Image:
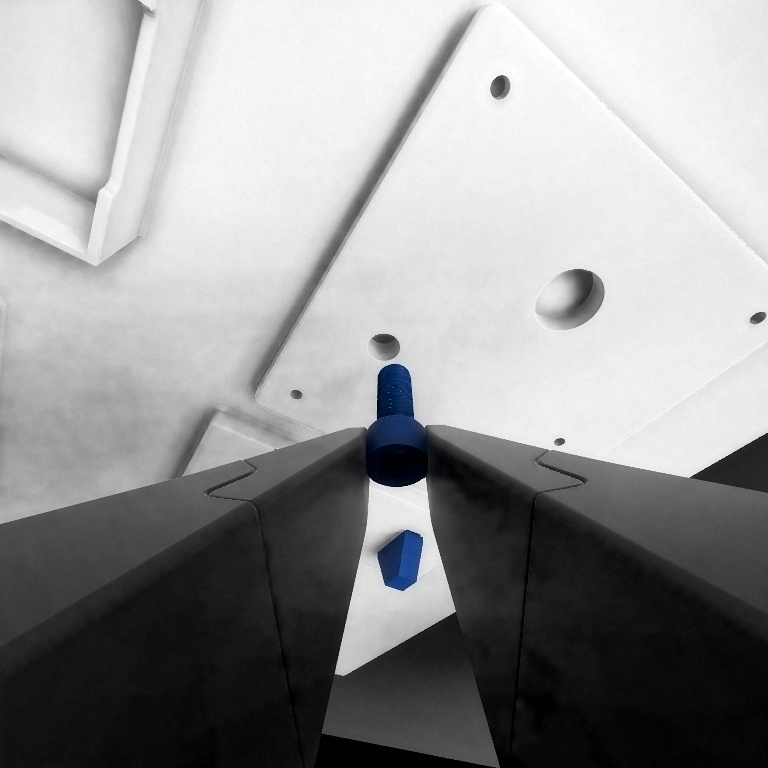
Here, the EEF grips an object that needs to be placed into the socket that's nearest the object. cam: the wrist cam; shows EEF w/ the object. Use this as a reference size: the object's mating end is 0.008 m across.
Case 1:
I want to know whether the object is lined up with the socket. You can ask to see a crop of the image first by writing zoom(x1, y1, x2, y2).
zoom(270, 260, 510, 500)
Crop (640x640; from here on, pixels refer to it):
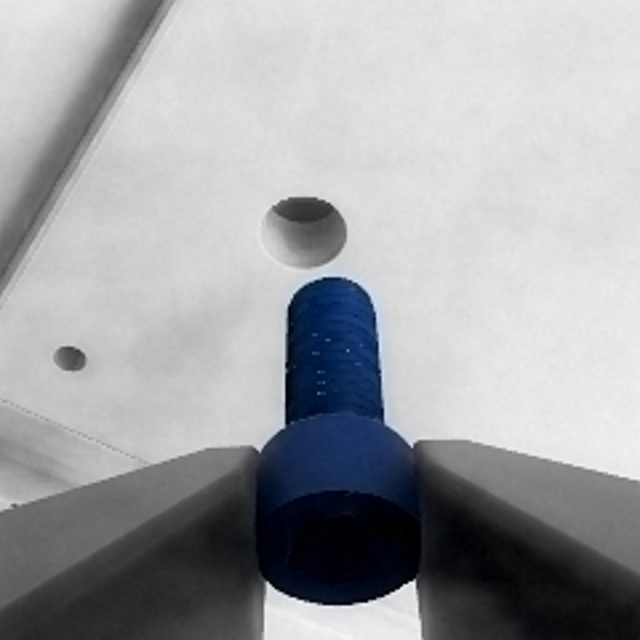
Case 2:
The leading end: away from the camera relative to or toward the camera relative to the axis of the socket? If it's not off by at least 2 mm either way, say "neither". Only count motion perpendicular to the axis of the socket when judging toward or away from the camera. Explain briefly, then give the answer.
Leading end at (331, 313), socket at (302, 234)
Gap along the axis ≈ 17.0 mm
Pushed straight in, it lands at (329, 212)
Its miss has a component of 21.8 px toward the camera
Scale that way ≈ 8.13 px/mm
Offset = 21.8 / 8.13 = 2.7 mm
Answer: Toward
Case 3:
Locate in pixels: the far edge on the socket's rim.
(303, 269)
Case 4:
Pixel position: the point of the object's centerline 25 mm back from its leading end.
(337, 520)
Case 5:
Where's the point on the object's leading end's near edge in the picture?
(331, 276)
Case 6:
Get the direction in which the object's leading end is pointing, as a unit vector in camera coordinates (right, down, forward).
[0.00, -0.62, 0.79]
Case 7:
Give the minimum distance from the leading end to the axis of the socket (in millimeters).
3.9 mm
